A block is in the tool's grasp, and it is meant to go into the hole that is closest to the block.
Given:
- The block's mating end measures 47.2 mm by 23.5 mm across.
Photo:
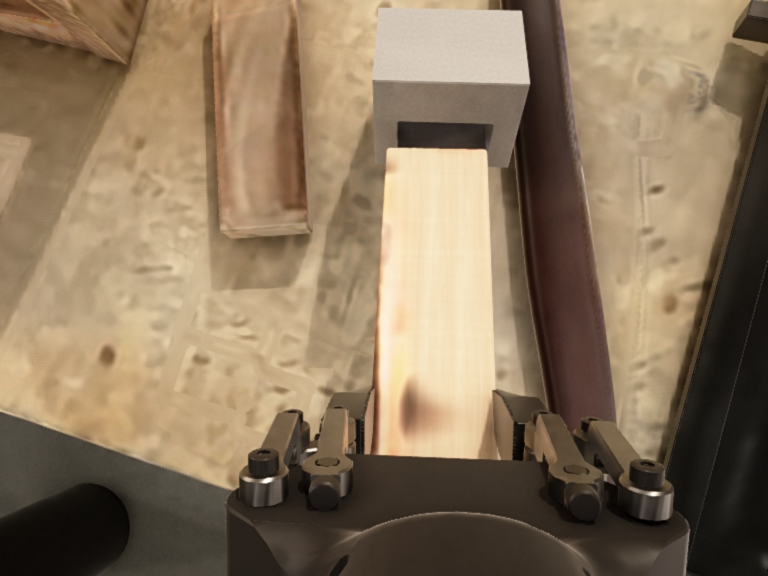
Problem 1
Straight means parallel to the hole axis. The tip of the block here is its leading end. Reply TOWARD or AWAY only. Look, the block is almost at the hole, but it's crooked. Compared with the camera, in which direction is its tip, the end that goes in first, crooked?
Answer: TOWARD
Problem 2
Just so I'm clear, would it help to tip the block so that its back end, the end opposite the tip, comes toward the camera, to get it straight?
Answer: Yes
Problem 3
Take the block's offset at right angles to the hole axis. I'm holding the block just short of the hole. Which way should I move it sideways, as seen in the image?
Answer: Right.
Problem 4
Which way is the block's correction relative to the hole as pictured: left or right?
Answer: Right
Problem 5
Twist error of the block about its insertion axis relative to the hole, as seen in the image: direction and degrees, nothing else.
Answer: counterclockwise 1.5°
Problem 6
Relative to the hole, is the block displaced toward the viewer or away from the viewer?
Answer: Toward the viewer
